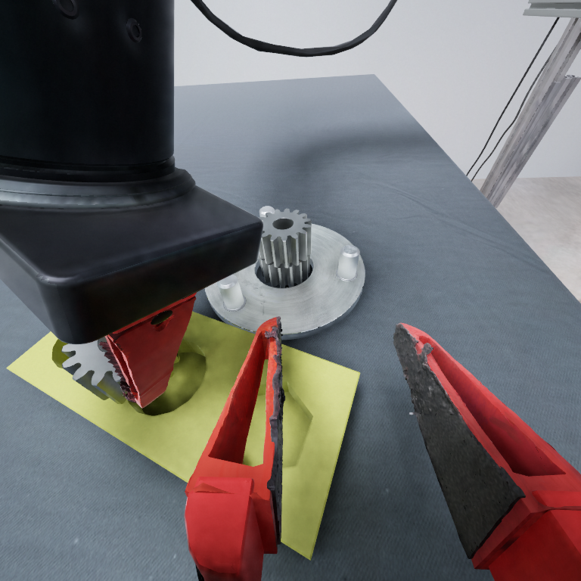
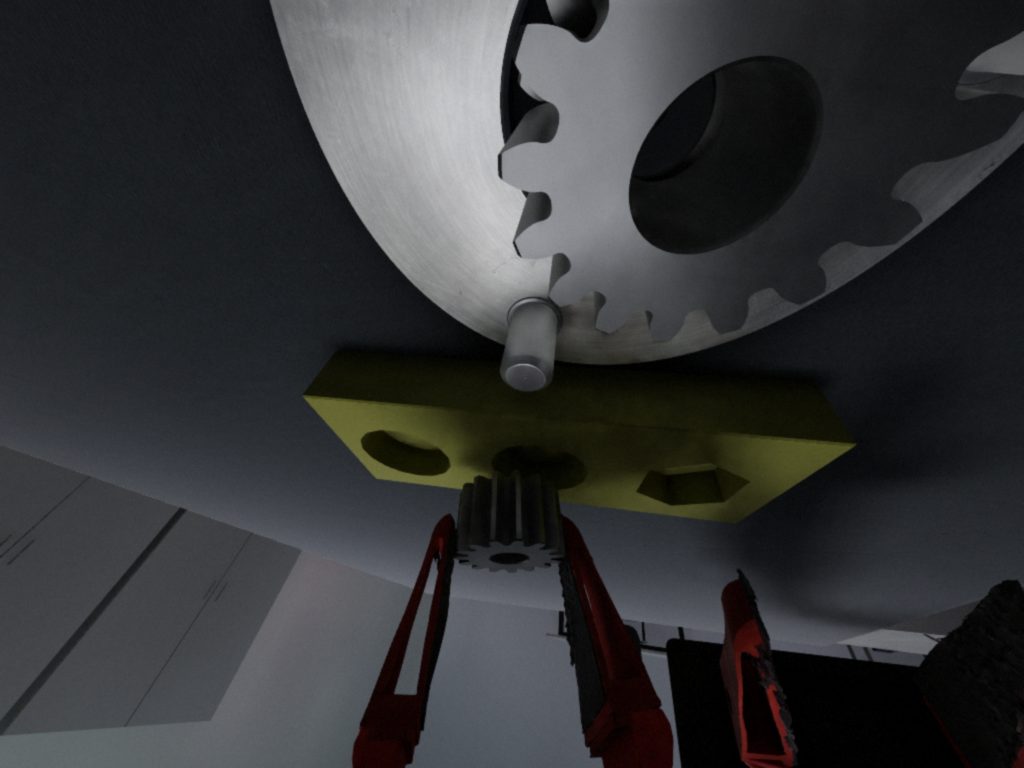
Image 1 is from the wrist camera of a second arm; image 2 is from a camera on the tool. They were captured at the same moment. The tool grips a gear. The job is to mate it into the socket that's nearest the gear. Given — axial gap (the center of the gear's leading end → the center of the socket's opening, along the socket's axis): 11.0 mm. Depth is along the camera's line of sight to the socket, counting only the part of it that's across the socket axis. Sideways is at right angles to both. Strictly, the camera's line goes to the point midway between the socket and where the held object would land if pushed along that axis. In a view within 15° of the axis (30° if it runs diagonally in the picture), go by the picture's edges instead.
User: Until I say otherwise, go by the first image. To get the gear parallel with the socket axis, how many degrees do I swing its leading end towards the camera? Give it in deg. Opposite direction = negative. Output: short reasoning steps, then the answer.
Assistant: Leading end at [137, 362]
10 mm back along its center line: [130, 353]
If it were straight, that would be at [127, 353]
The difference has a component of 2.1 px nearer to the camera
At about 1.49 px/mm, that's 2.1 / 1.49 = 1.4 mm
Its back end leans asin(1.4 / 10) = 8° that way, so its leading end points further from the camera
Final answer: +8

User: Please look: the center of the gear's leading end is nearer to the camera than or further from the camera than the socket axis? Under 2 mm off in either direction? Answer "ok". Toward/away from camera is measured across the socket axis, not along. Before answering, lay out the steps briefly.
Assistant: The first image: leading end at [137, 362], socket at [167, 373]
The second image: leading end at [509, 493], socket at [538, 470]
Let g be the gap along the axis, d the offset away from the first image's camera, and s the offset downward in the first image
s ≈ 5.4 mm
In the first image it looks 15.1 mm out along the axis: 0.59 g + 0.81 d - 0.02 s = 15.1
In the second image it looks 11.4 mm out along the axis: 0.9 g - 0.08 d + 0.43 s = 11.4
Solving: g = 11.0 mm, d = 10.7 mm
Final answer: further
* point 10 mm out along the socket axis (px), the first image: [159, 365]
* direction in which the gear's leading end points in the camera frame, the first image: [-0.10, 0.65, 0.76]
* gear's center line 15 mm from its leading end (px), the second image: [509, 529]
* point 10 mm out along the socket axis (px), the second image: [536, 491]
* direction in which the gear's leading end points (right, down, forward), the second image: [-0.01, -0.72, 0.70]
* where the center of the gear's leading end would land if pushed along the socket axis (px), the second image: [513, 470]
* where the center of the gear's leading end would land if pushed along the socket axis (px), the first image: [147, 370]

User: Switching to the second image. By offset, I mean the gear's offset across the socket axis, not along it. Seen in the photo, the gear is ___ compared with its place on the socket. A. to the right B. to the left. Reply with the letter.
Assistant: B

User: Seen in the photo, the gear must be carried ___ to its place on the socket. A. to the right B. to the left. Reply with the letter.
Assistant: A
